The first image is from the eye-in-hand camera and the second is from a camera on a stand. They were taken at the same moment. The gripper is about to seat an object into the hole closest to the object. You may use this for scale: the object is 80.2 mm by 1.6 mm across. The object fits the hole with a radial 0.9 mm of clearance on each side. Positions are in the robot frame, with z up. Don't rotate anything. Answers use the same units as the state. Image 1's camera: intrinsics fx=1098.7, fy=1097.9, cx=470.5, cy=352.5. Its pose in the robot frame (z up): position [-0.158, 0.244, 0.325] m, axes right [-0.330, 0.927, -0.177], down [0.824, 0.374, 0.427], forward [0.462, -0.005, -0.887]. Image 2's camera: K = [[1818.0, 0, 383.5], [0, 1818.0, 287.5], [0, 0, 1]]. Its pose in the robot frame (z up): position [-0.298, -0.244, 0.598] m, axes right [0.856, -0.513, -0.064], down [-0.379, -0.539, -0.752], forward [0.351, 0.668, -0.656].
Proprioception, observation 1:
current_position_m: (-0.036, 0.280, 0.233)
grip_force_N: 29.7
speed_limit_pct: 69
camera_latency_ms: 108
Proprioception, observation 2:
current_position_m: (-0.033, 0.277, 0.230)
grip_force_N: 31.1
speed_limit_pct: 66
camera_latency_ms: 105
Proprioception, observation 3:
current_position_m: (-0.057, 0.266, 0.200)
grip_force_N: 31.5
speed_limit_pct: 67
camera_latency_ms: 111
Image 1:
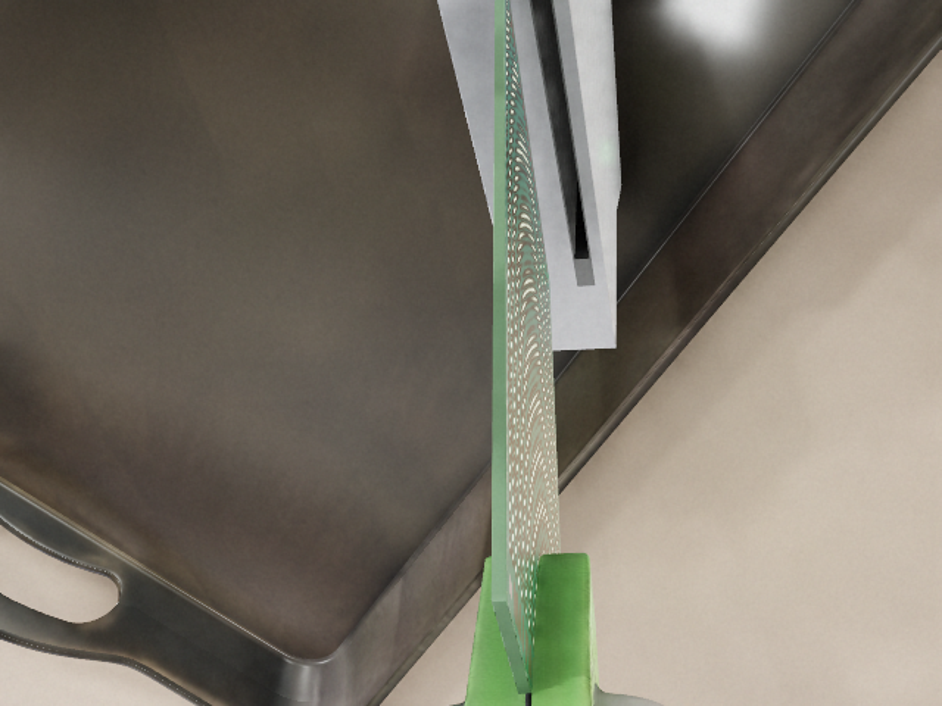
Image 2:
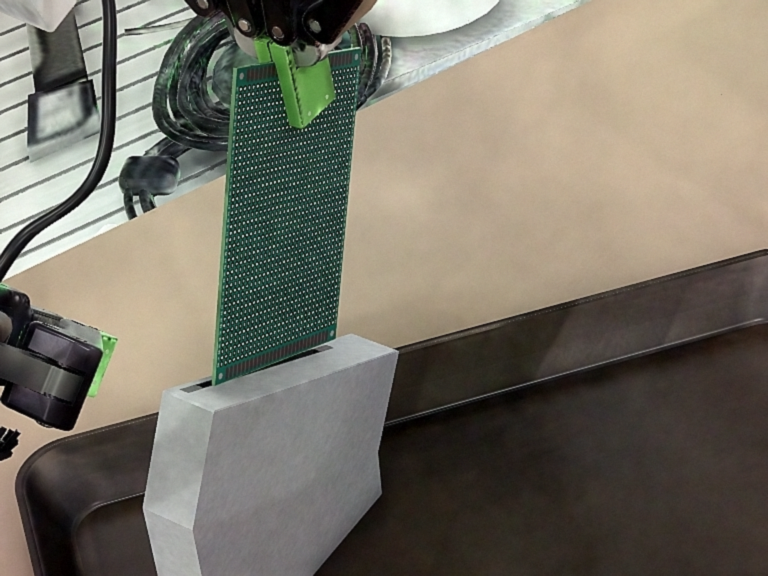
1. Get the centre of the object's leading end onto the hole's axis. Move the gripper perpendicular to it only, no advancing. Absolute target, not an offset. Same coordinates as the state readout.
(-0.059, 0.272, 0.199)
